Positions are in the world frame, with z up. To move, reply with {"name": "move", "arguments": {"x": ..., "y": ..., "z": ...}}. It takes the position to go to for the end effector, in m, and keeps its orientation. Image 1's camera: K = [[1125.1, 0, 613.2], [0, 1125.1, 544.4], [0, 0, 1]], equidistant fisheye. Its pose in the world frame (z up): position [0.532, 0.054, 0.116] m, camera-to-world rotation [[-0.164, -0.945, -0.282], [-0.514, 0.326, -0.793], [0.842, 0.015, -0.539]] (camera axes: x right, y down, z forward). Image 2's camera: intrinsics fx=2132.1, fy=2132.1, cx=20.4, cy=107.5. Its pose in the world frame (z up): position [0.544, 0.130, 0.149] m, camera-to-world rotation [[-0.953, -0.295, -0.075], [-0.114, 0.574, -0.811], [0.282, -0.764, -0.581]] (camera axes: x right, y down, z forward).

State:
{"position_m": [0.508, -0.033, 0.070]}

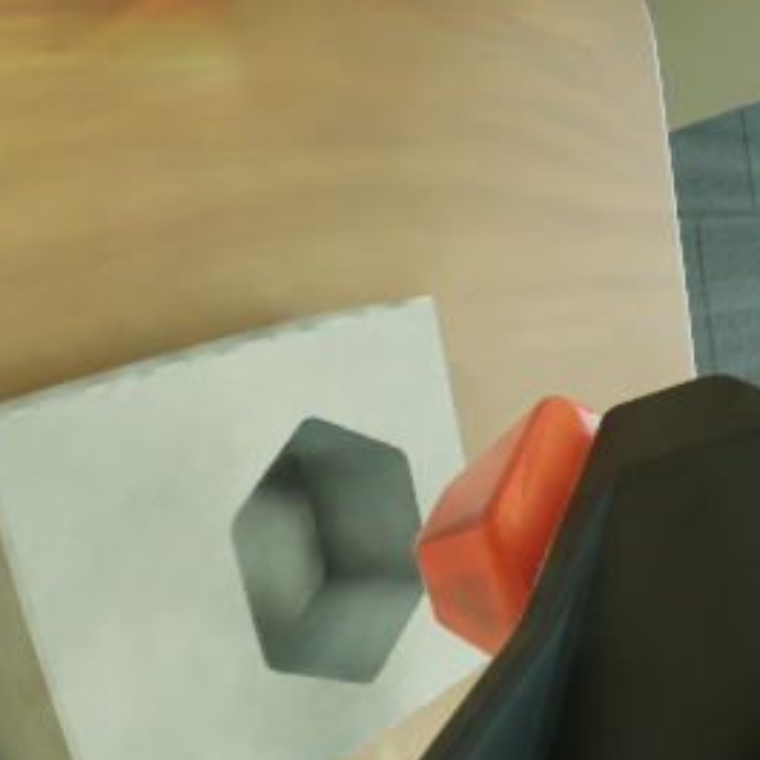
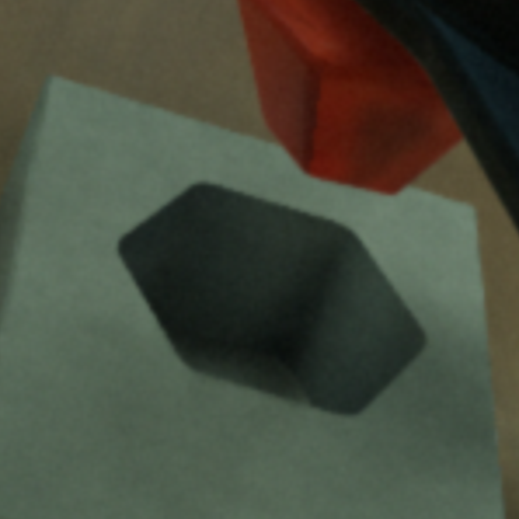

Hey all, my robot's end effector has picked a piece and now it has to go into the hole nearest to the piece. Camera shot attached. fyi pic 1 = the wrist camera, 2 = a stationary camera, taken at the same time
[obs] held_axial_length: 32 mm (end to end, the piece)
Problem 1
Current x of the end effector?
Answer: 0.508 m
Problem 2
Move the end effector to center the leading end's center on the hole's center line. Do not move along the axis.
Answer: {"name": "move", "arguments": {"x": 0.507, "y": -0.035, "z": 0.070}}
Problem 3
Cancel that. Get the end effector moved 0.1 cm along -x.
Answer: {"name": "move", "arguments": {"x": 0.507, "y": -0.033, "z": 0.070}}
